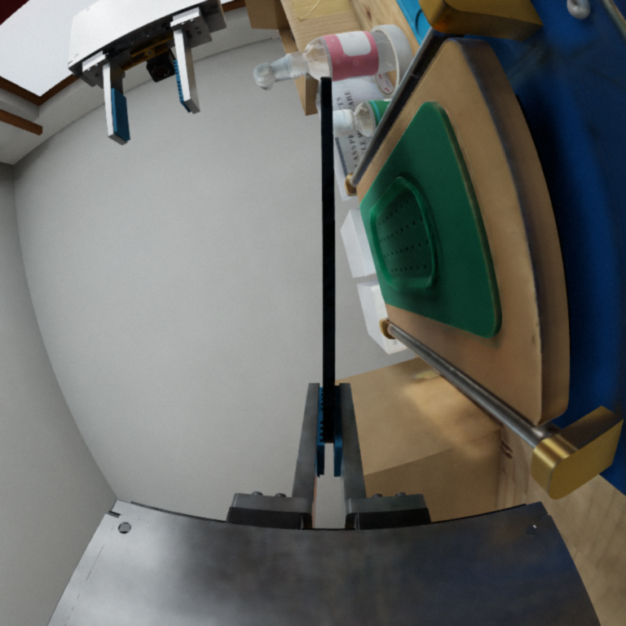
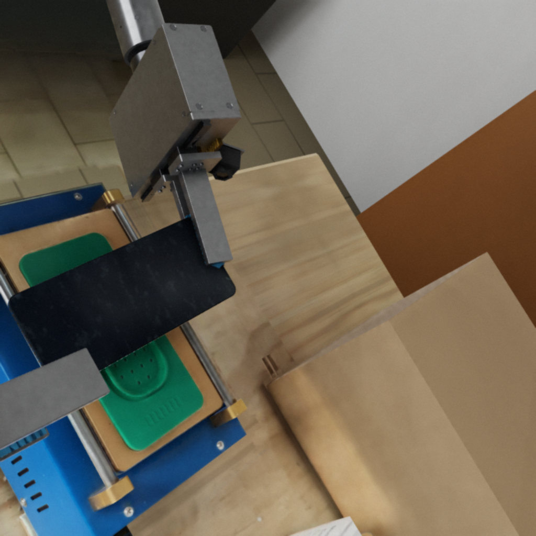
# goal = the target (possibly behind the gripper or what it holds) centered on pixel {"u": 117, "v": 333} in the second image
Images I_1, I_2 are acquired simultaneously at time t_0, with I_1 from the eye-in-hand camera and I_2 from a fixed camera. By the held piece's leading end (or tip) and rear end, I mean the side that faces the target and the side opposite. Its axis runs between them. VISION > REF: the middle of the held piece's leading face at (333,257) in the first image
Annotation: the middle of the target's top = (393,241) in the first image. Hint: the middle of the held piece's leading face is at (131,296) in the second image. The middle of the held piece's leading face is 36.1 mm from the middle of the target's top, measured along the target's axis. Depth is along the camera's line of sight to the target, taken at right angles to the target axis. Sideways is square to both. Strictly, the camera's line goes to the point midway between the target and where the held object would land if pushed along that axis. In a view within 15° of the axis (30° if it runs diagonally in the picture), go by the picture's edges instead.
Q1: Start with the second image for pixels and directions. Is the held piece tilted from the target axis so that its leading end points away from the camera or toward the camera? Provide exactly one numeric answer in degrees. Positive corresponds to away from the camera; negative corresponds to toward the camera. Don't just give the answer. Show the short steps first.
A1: If it were straight, the held piece would be seen about 39° from end-on
It's seen about 25° from end-on
Its rear end leans 39 - 25 = 14° toward the camera, so its leading end points away from the camera
Answer: 14
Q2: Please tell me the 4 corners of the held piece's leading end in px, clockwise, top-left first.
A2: (3,300), (191,216), (236,293), (57,394)
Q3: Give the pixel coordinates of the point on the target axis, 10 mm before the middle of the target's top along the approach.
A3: (123,328)
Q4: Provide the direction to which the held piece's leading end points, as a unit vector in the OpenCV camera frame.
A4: [-0.48, 0.32, 0.82]
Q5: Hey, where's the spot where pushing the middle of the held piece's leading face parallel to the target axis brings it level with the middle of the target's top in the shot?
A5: (108,316)
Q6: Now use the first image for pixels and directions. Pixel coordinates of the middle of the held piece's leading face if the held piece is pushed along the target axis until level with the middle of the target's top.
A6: (401,241)
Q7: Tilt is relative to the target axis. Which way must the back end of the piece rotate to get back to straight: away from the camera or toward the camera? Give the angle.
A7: Toward the camera, 3°
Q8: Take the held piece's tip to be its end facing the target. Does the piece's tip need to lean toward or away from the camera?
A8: It needs to lean away from the camera.
